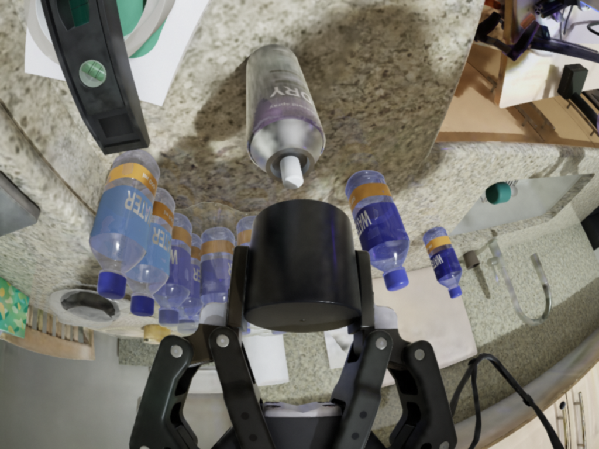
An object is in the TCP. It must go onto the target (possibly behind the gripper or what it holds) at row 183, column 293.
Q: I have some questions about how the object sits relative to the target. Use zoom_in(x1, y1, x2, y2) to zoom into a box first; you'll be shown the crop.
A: zoom_in(190, 130, 370, 310)
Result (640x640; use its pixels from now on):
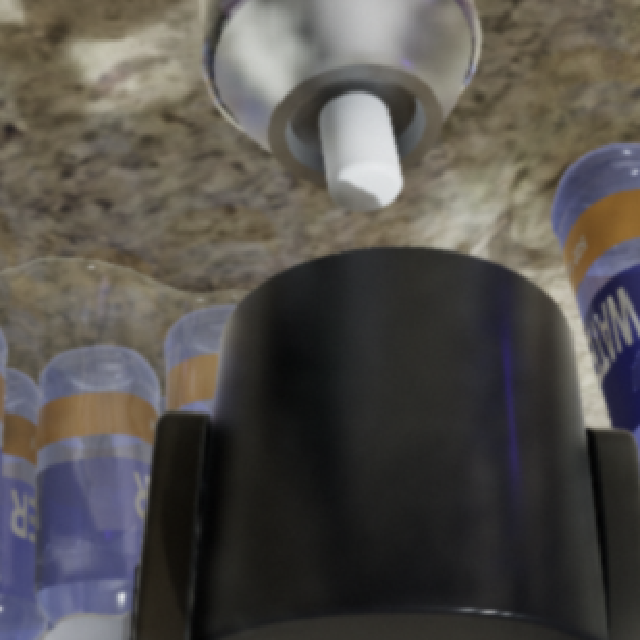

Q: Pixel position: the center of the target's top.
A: (367, 191)

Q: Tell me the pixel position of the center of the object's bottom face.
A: (397, 361)

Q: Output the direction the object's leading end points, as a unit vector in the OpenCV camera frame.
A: [0.00, -0.81, 0.58]

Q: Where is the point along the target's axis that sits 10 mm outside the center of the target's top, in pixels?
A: (375, 240)

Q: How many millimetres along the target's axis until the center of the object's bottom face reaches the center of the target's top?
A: 30.2 mm

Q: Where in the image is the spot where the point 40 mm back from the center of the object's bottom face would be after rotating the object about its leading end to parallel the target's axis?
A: (445, 629)

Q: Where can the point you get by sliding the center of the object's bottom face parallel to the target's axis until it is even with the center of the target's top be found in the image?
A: (368, 201)

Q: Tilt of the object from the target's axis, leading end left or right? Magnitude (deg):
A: Right, 8 degrees

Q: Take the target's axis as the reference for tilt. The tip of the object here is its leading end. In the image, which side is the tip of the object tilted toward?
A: Right

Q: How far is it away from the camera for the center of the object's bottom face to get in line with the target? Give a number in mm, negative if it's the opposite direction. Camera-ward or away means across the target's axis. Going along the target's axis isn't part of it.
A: -2.5

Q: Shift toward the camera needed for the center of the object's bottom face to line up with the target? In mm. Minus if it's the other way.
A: 2.5

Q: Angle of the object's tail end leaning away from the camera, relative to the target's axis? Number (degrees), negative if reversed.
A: -5

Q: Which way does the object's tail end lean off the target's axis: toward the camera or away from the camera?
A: Toward
